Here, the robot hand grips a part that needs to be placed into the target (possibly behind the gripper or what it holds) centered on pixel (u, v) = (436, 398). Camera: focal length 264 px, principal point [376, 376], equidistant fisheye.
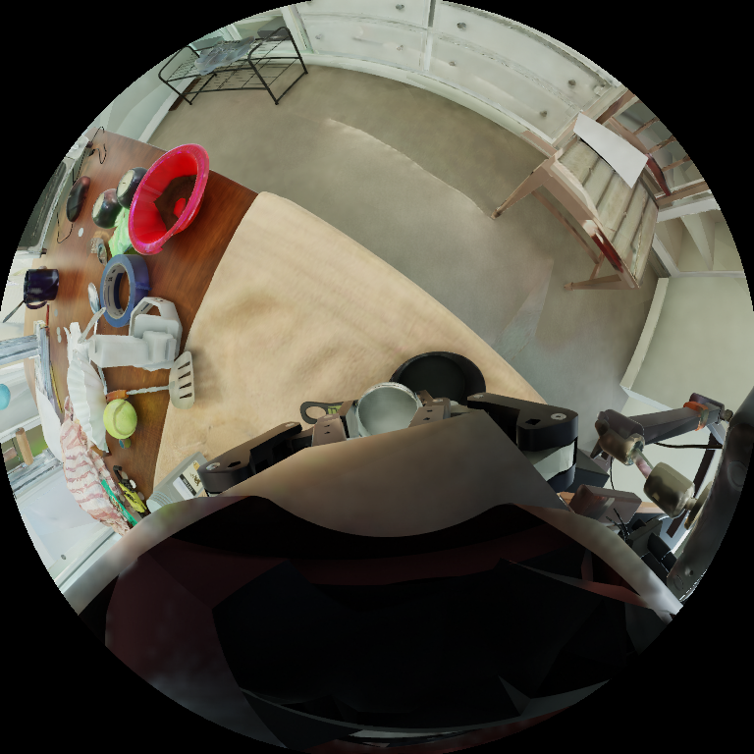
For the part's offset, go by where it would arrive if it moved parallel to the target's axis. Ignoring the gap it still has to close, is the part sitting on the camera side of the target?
Yes
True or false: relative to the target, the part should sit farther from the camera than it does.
True
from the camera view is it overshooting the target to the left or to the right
to the left
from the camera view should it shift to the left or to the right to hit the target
to the right
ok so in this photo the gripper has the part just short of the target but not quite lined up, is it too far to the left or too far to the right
too far to the left
